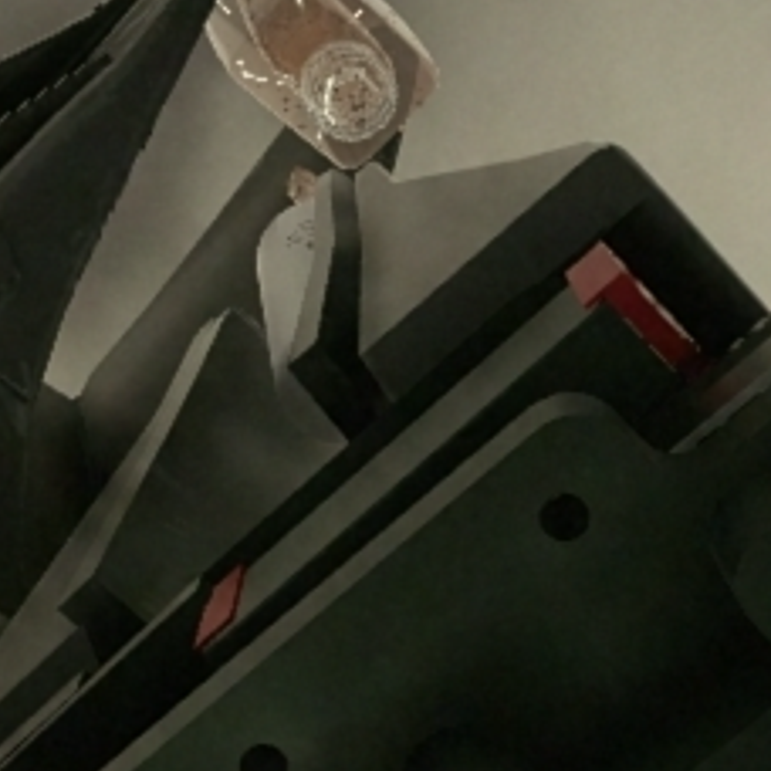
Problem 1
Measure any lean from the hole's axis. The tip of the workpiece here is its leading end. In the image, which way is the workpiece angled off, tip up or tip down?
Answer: Tip down
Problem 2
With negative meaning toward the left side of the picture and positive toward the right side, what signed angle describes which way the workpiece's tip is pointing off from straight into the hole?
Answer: +7°
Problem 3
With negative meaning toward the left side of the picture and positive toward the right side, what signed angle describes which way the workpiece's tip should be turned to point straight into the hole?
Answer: -7°
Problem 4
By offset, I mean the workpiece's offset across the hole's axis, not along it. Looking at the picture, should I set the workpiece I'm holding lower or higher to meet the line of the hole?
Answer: higher
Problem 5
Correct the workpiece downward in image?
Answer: No
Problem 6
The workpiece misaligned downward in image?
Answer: Yes
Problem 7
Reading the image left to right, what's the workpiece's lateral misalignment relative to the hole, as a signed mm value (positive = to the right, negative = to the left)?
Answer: -7.4 mm
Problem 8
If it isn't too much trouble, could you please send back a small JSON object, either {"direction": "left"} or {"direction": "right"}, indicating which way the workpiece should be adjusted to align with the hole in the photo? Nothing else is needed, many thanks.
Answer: {"direction": "right"}
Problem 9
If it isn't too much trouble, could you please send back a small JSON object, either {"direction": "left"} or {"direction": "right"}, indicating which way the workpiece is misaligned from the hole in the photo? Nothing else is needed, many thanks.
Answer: {"direction": "left"}
